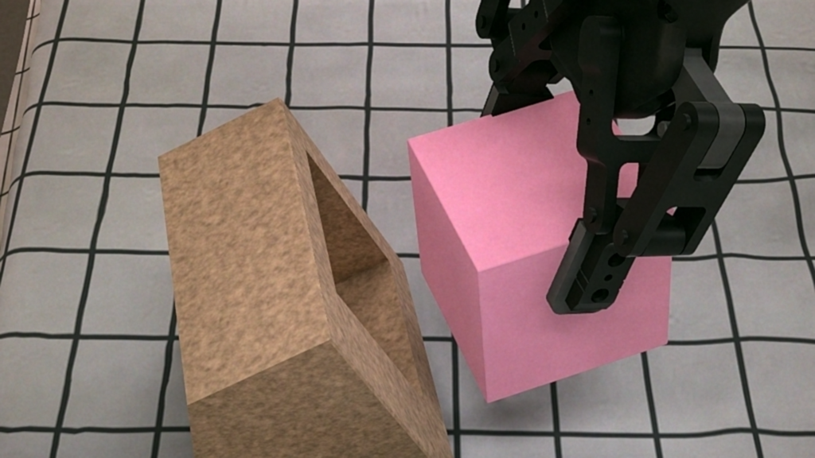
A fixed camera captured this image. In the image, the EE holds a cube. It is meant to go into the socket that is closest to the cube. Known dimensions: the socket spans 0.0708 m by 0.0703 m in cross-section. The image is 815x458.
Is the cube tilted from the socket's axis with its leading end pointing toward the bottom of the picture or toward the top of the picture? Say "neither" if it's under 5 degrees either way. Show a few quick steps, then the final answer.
Leading end at [446, 271]
30 mm back along its center line: [525, 247]
If it were straight, that would be at [523, 236]
The difference has a component of 11.0 px toward the bottom of the picture
At about 2.83 px/mm, that's 11.0 / 2.83 = 3.9 mm
Its back end leans asin(3.9 / 30) = 7° that way, so its leading end points toward the top of the picture
Answer: up
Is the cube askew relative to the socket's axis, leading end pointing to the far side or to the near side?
near side
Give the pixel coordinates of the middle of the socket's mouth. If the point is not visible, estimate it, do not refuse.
[364, 275]
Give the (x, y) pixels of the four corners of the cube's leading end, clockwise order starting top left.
[406, 138], [477, 271], [487, 404], [420, 272]
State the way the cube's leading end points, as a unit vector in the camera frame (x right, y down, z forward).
[-0.94, 0.29, -0.18]
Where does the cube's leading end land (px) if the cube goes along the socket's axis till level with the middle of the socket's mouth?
[377, 303]
